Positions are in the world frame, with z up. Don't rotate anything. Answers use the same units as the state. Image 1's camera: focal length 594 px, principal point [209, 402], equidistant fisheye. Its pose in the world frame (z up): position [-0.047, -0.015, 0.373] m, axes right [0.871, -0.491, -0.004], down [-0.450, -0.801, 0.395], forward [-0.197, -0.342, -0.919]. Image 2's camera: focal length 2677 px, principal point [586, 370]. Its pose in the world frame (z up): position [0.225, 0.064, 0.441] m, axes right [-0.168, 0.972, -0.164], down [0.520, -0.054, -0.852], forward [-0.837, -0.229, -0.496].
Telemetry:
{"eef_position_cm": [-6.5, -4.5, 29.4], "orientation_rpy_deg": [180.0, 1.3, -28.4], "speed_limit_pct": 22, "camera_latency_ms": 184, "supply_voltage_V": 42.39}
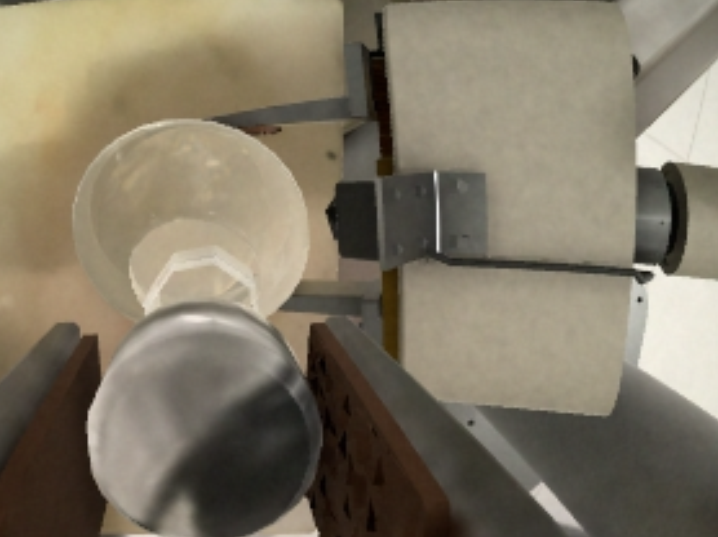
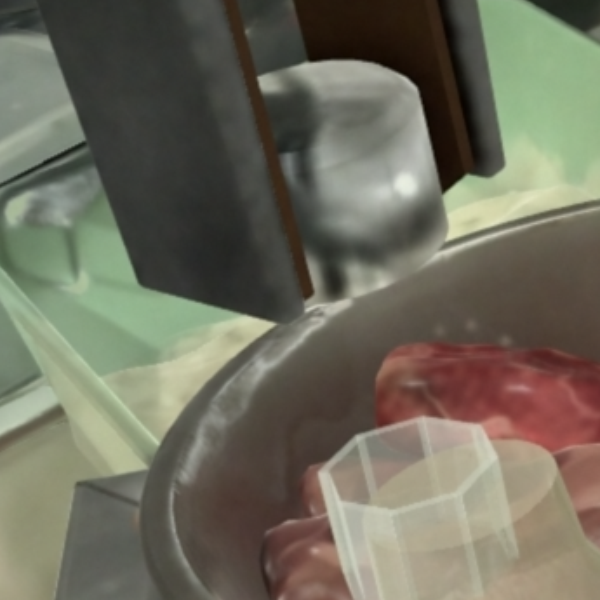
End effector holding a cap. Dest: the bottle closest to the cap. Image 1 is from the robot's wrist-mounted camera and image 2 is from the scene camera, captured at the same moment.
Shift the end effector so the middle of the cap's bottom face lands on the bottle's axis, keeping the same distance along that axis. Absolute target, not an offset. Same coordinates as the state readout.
[-6.4, -4.2, 29.4]
